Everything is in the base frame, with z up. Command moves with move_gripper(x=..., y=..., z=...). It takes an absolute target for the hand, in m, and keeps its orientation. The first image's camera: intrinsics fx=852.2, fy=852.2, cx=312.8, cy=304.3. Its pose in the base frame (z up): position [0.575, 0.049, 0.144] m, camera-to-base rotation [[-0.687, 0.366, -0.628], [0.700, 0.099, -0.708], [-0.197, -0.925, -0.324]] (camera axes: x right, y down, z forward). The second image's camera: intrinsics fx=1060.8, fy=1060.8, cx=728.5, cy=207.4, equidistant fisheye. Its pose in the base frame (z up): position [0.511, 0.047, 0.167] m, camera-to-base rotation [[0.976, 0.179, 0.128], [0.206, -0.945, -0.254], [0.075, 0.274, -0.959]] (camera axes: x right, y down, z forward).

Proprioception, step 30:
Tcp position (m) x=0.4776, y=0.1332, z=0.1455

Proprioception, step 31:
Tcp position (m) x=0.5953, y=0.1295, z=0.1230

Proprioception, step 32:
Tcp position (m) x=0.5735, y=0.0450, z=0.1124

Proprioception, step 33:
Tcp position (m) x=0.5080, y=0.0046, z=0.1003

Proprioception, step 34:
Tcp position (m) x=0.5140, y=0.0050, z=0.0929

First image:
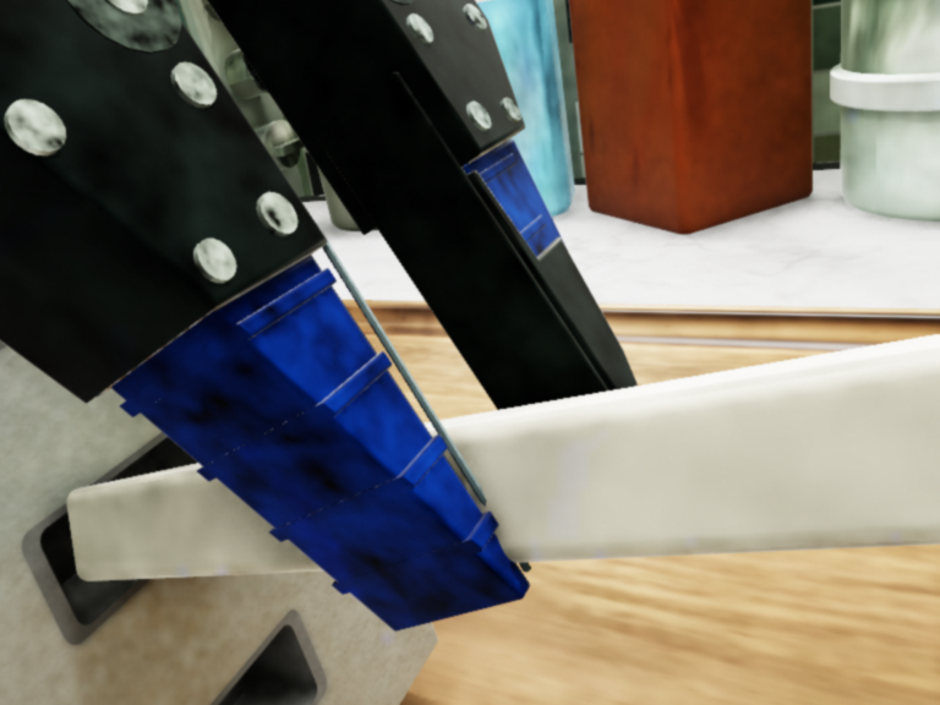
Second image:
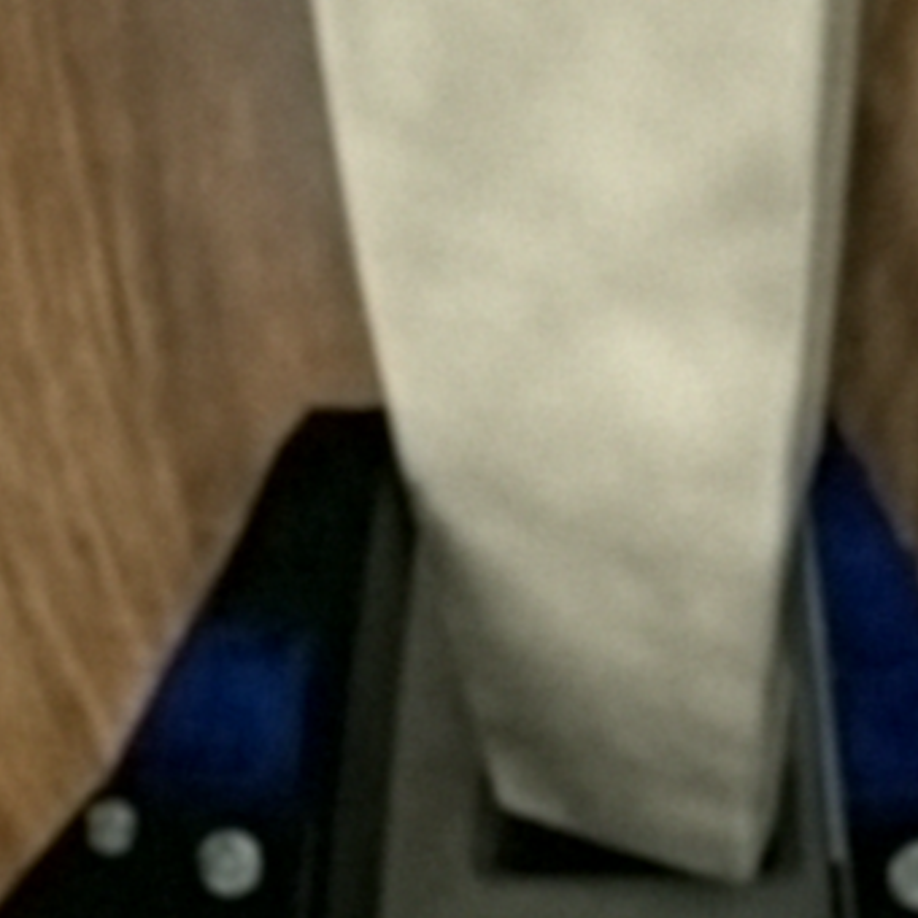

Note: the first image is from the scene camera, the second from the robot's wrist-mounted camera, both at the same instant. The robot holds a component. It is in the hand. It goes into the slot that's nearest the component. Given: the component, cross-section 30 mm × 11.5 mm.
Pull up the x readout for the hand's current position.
0.5140

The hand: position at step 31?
x=0.5953, y=0.1295, z=0.1230

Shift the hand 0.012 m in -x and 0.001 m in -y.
move_gripper(x=0.5020, y=0.0040, z=0.0929)
